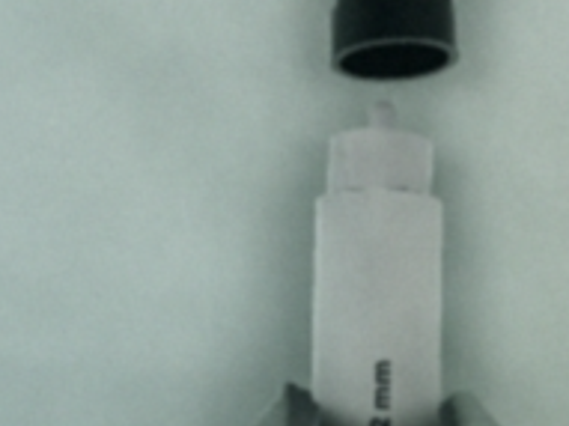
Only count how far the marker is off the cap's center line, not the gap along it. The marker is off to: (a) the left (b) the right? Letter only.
a
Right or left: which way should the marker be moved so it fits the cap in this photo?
right
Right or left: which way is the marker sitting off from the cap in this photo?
left
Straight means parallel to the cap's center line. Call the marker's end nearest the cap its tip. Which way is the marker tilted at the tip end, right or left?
Right
